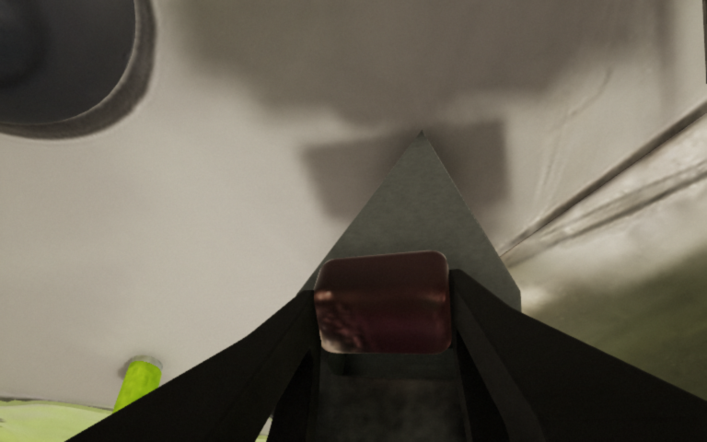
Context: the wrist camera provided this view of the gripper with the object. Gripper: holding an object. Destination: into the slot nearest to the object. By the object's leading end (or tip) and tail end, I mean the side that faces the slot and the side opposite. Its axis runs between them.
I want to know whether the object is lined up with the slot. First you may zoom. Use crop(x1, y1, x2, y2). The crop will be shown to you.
crop(260, 182, 520, 442)
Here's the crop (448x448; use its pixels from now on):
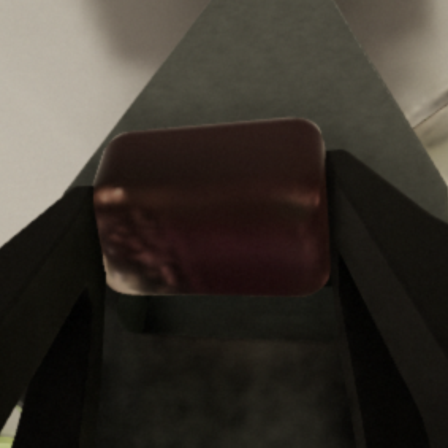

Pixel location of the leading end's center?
[220, 264]

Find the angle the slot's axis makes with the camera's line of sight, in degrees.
32.7 degrees

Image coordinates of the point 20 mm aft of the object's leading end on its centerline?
[190, 163]

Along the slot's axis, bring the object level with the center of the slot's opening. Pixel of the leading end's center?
[225, 278]

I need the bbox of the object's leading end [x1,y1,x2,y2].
[108, 225, 331, 304]

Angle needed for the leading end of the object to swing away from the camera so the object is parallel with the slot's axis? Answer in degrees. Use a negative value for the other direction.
9.1

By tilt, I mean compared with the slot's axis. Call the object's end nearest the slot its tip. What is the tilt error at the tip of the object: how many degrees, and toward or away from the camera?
9.1° toward the camera

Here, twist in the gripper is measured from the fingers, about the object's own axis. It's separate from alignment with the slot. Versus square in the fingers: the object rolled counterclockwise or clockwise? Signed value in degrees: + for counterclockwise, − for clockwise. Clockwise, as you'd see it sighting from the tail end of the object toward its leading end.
-9.4

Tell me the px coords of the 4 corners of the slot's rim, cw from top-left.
[131, 241], [352, 241], [349, 343], [111, 336]

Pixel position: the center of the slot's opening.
[232, 288]

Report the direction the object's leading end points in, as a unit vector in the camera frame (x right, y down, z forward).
[0.23, 0.78, 0.58]

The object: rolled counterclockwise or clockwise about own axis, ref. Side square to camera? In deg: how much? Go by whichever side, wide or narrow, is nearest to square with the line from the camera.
Clockwise, 20.7 degrees

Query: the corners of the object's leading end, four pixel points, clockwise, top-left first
[129, 230], [331, 225], [324, 303], [108, 304]

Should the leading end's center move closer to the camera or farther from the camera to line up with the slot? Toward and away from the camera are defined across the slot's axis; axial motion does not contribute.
Closer

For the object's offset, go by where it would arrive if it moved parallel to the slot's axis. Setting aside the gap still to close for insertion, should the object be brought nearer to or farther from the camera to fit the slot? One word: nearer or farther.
nearer
